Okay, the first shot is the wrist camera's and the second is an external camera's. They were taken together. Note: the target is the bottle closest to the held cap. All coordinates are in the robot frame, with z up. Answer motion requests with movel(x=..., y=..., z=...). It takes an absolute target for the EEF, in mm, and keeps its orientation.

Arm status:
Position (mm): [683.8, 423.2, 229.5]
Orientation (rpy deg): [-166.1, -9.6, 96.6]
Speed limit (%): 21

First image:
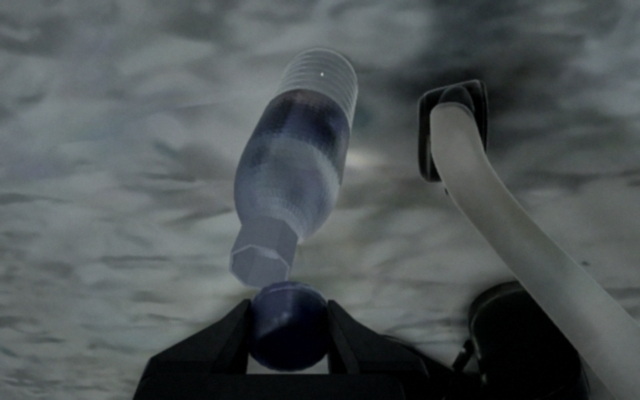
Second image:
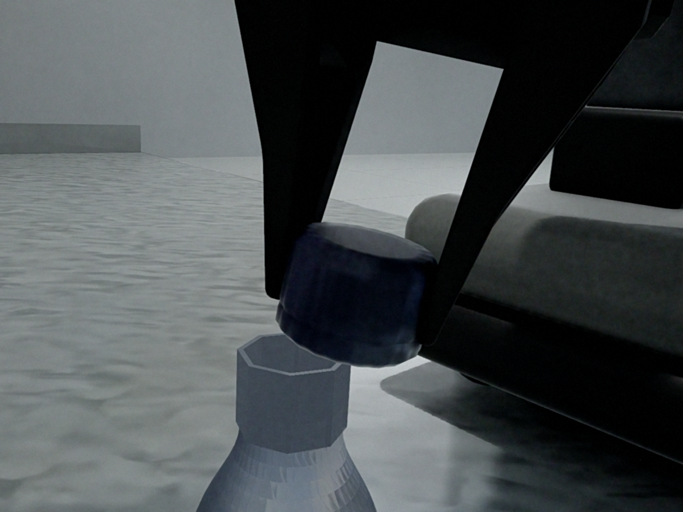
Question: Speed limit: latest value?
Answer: 21%
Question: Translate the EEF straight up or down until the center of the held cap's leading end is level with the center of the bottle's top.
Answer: movel(x=683.8, y=423.2, z=219.6)
